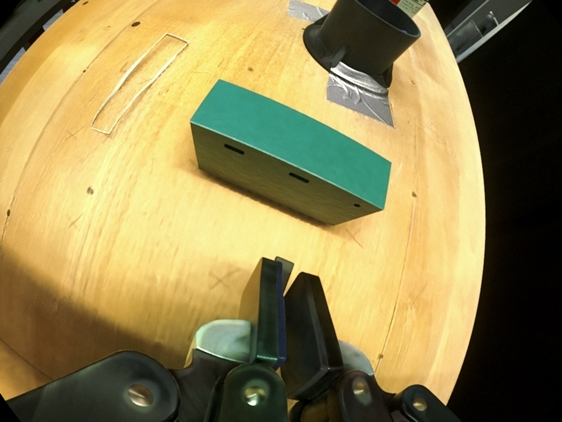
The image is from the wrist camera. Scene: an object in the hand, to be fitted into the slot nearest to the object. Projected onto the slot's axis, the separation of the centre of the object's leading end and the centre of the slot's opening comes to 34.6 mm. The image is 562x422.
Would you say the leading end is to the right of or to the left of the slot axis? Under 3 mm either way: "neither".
Right
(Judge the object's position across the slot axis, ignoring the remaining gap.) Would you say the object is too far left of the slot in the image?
No
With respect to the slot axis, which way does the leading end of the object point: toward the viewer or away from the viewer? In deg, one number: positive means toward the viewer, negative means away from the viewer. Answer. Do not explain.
-1
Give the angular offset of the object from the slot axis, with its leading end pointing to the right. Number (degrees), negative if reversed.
1
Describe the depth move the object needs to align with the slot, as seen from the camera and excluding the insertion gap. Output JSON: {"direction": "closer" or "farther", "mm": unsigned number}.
{"direction": "farther", "mm": 2.3}
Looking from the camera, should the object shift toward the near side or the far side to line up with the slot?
Far side
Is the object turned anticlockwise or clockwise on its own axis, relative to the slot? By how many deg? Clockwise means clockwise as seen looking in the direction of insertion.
7° clockwise
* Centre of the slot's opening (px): (299, 177)
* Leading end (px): (285, 259)
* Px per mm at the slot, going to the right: 2.3
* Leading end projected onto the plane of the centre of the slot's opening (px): (312, 180)
